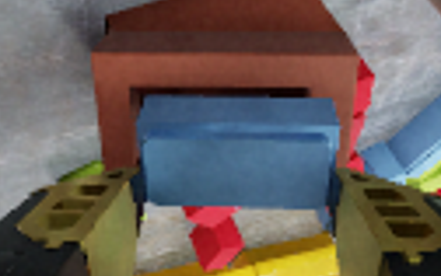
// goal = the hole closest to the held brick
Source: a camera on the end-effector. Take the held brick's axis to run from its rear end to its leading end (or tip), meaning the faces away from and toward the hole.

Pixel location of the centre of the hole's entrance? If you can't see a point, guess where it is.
(219, 128)

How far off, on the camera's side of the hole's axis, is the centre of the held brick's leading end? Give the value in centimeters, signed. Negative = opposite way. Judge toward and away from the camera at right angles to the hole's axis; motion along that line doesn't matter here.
-0.02

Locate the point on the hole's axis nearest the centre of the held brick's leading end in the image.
(219, 134)

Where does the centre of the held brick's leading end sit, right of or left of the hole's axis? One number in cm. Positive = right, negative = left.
0.69

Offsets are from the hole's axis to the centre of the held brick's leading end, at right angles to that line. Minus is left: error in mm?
6.9 mm

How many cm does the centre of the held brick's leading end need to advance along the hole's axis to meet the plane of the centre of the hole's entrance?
Can't tell exactly from this far: probably 0.00 to 1.50 cm. A closer look would settle it.

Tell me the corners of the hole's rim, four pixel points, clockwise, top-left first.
(128, 85), (312, 87), (306, 169), (135, 165)

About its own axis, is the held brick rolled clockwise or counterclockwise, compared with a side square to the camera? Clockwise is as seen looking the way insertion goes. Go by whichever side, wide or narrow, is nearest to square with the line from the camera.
counterclockwise

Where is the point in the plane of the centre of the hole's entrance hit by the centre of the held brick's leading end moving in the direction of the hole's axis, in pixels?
(238, 130)

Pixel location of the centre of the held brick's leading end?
(238, 136)

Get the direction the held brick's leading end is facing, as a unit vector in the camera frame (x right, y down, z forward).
[0.06, -0.50, 0.87]

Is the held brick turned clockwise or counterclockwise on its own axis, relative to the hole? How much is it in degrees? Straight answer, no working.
counterclockwise, 0.2 deg

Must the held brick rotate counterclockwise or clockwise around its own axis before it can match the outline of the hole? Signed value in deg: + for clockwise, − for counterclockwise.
0.2

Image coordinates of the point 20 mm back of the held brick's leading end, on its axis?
(236, 167)
